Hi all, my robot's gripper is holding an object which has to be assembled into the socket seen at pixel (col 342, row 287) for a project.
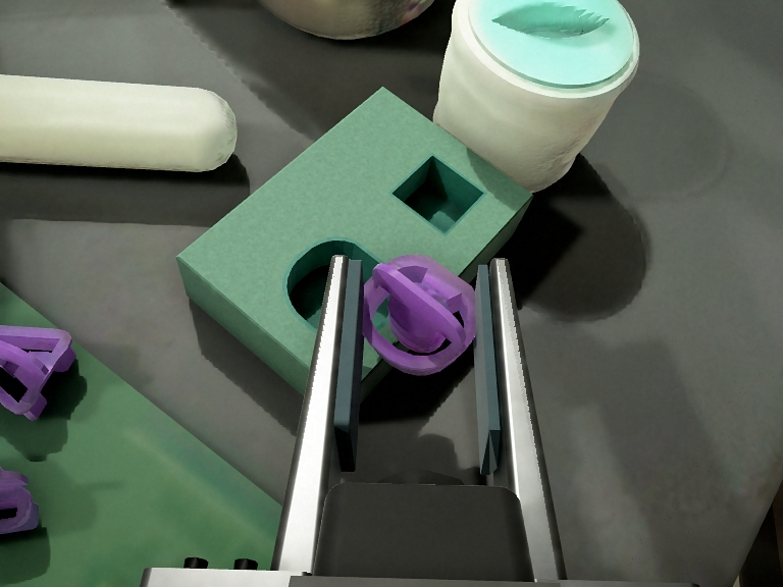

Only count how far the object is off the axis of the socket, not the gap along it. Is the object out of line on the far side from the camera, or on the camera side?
On the camera side, 11.5 mm.

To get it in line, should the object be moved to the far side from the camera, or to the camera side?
To the far side from the camera, 11.5 mm.

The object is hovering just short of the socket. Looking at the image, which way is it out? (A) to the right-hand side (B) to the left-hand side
A

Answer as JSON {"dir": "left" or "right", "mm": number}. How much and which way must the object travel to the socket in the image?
{"dir": "left", "mm": 21.9}

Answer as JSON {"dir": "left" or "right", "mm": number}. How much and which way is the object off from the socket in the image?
{"dir": "right", "mm": 21.9}

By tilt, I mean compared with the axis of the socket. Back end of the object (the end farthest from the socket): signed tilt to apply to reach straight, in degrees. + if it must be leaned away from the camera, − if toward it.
6°

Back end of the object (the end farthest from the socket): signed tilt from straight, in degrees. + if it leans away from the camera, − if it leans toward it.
-6°

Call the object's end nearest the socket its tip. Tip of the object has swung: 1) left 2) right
2

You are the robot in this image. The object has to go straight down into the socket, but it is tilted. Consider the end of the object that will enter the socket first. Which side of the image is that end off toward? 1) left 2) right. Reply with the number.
2
